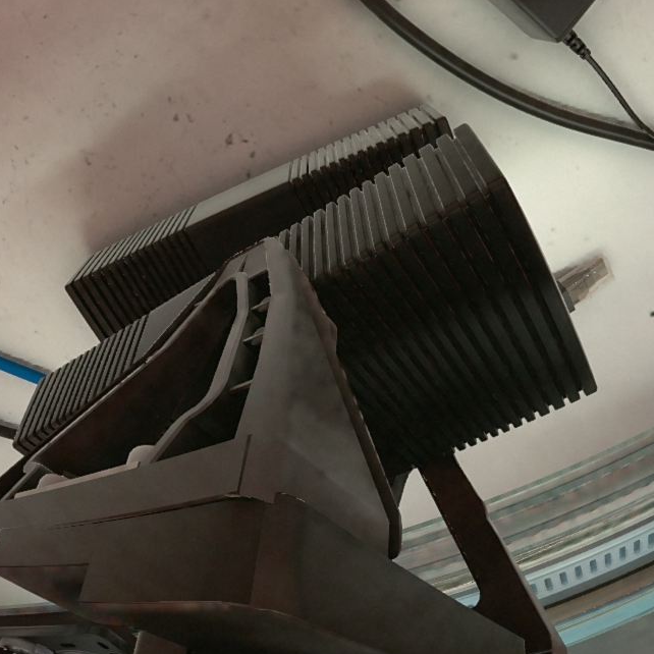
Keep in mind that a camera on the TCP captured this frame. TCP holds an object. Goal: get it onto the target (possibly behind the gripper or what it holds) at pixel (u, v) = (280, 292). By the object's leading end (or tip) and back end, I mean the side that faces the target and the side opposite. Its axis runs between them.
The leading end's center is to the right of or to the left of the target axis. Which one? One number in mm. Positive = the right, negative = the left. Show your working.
Leading end at (285, 357), target at (280, 292)
Gap along the axis ≈ 38.4 mm
Pushed straight on, it lands at (290, 291)
Its miss has a component of 9.6 px to the right
Scale that way ≈ 3.03 px/mm
Offset = 9.6 / 3.03 = 3.2 mm
Answer: 3.2
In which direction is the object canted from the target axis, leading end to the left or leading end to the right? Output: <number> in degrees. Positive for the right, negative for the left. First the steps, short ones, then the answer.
Leading end at (285, 357)
10 mm back along its center line: (284, 384)
If it were straight, that would be at (283, 379)
The difference has a component of 0.9 px to the right
At about 3.93 px/mm, that's 0.9 / 3.93 = 0.2 mm
Its back end leans asin(0.2 / 10) = 1° that way, so its leading end points to the left
Answer: -1
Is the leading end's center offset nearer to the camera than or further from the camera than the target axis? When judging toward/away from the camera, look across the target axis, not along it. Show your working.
Leading end at (285, 357), target at (280, 292)
Gap along the axis ≈ 38.4 mm
Pushed straight on, it lands at (290, 291)
Its miss has a component of 1.9 px nearer to the camera
Scale that way ≈ 2.68 px/mm
Offset = 1.9 / 2.68 = 0.7 mm
Answer: Nearer
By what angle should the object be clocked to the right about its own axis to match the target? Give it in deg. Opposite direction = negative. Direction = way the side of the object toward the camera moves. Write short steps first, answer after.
Across its leading end, its midline runs from (115, 438) to (525, 233)
Matched to the target, that would run from (90, 416) to (538, 269)
So it's rolled about 10° to the left
Answer: 10
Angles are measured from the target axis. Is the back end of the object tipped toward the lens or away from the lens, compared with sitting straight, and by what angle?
Away from the lens, 10°
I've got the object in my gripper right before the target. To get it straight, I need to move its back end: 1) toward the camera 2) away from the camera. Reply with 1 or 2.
1
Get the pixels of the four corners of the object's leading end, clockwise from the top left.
(39, 378), (466, 119), (565, 320), (183, 486)
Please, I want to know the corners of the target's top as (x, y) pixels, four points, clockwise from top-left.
(61, 286), (446, 113), (507, 295), (158, 423)
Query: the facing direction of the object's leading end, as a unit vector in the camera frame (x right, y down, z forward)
[0.01, -0.59, 0.81]
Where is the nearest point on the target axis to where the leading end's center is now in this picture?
(273, 358)
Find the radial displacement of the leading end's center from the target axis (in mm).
3.2
